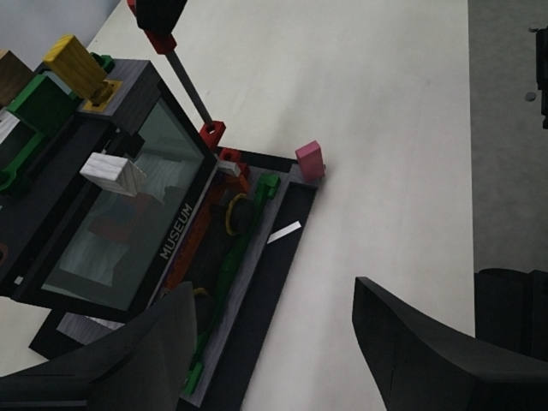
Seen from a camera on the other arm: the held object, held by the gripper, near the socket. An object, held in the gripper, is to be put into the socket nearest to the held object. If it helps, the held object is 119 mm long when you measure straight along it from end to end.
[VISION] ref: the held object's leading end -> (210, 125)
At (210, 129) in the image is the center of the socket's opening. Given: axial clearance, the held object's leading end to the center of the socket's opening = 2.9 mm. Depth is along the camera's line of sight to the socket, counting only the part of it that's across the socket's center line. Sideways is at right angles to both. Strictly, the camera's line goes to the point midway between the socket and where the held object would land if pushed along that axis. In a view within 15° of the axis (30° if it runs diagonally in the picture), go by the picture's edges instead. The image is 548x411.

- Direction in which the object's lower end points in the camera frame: [0.22, 0.47, 0.86]
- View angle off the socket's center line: 48°
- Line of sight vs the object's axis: 49°
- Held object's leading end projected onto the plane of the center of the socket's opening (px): (211, 127)
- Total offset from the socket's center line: 2.5 mm
